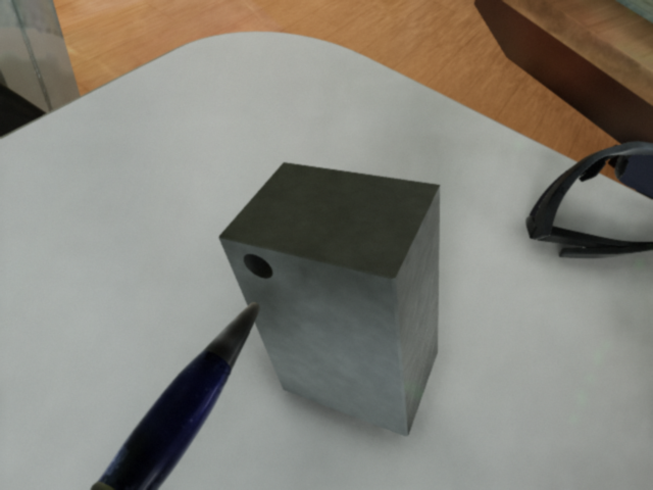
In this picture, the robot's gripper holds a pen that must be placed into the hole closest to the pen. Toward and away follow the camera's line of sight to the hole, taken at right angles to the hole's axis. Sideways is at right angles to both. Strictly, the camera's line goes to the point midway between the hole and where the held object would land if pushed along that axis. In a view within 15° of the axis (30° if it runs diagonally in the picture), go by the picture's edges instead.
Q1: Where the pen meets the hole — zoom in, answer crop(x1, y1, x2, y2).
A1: crop(180, 240, 360, 420)
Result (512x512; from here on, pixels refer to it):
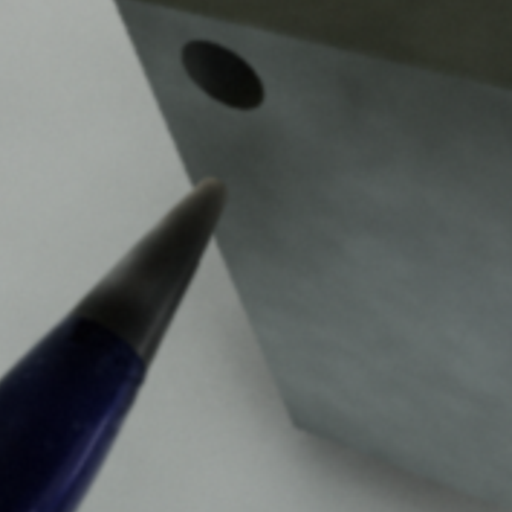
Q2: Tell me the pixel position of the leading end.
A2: (217, 185)
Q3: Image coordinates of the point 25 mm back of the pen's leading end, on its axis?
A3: (58, 410)
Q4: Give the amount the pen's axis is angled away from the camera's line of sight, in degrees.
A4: 59.9 degrees
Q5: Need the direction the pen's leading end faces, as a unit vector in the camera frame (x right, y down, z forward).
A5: [0.41, -0.63, 0.66]
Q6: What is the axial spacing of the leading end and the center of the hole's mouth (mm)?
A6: 10 mm
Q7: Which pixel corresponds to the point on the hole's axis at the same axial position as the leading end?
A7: (164, 153)
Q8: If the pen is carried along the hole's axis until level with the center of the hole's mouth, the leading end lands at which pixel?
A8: (273, 106)
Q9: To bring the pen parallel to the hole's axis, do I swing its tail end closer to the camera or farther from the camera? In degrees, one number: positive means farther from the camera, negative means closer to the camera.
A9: +3.3
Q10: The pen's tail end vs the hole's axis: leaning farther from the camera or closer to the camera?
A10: closer
